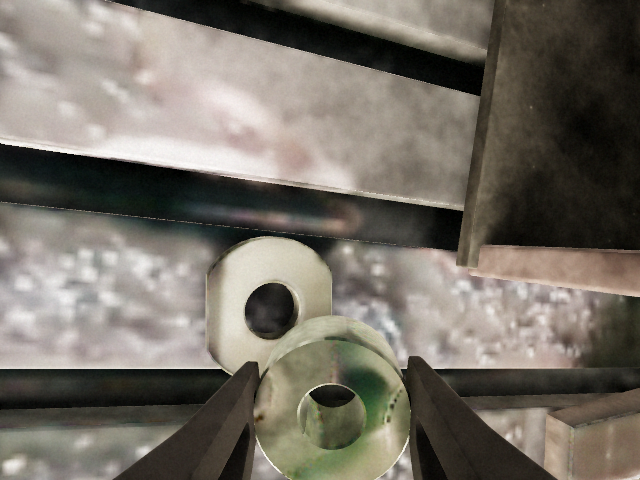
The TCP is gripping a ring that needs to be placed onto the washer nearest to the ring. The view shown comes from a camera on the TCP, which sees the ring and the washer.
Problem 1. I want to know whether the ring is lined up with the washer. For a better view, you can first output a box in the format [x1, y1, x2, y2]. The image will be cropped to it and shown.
[120, 140, 460, 480]
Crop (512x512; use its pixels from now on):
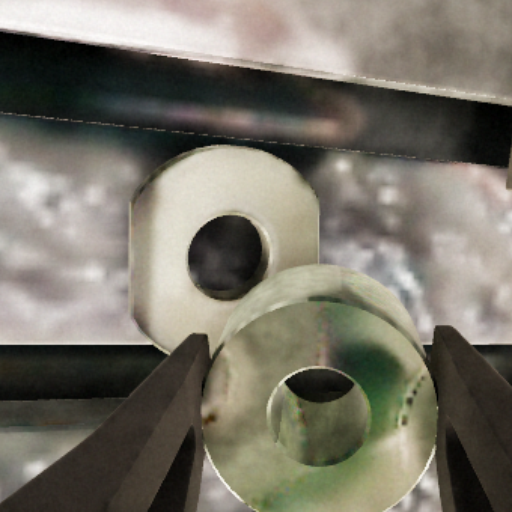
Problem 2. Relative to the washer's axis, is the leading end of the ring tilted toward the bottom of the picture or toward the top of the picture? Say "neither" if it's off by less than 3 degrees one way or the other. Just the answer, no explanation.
up
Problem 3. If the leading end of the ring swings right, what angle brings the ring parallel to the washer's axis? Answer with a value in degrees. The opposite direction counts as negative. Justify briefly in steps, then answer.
Leading end at (319, 362)
20 mm back along its center line: (318, 414)
If it were straight, that would be at (361, 404)
The difference has a component of 39.9 px left
At about 5.64 px/mm, that's 39.9 / 5.64 = 7.1 mm
Its rear end leans asin(7.1 / 20) = 21° that way, so its leading end points right
Answer: -21
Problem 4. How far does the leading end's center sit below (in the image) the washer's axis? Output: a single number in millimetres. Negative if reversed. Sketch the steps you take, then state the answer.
Leading end at (319, 362), washer at (230, 256)
Gap along the axis ≈ 12.0 mm
Pushed straight on, it lands at (300, 343)
Its miss has a component of 92.7 px toward the bottom of the picture
Scale that way ≈ 4.68 px/mm
Offset = 92.7 / 4.68 = 19.8 mm
Answer: 19.8
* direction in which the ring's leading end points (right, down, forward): [0.04, -0.09, 1.00]
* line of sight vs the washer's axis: 16 degrees
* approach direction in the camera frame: [-0.32, -0.02, 0.95]
